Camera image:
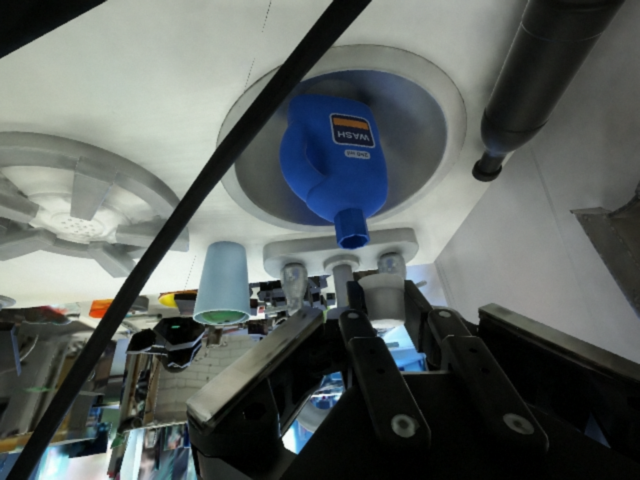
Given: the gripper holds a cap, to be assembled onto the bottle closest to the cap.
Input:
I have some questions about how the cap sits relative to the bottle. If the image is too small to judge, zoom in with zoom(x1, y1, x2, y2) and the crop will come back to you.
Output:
zoom(290, 190, 450, 350)
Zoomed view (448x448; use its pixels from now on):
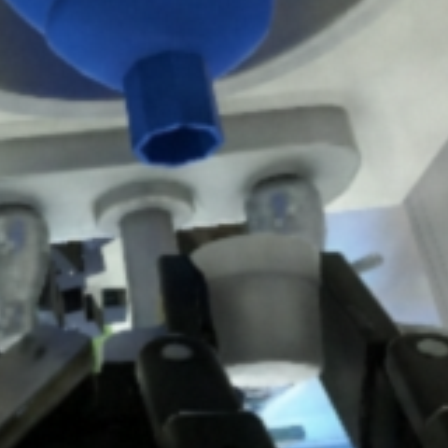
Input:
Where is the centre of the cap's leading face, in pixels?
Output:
(252, 257)
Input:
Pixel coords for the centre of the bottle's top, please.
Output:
(178, 146)
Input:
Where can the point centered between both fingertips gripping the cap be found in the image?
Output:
(248, 295)
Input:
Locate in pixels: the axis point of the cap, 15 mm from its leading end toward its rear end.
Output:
(260, 333)
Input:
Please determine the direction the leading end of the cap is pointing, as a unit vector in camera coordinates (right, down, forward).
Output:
[0.00, -0.87, 0.49]
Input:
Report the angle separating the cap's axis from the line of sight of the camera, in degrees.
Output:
69.3 deg
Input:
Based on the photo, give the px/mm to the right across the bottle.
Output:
4.6
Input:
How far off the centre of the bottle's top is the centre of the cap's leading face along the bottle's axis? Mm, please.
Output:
29 mm
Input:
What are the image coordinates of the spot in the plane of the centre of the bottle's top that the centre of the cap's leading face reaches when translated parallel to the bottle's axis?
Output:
(225, 130)
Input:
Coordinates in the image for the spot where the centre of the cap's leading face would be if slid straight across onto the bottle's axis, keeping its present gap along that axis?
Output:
(201, 272)
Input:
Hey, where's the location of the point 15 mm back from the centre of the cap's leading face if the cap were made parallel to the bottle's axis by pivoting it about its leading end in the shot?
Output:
(268, 332)
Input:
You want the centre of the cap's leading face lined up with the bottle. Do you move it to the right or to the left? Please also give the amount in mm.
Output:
left, 10 mm
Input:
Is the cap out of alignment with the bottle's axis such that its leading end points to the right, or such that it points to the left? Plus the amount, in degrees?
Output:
right, 6.0 deg
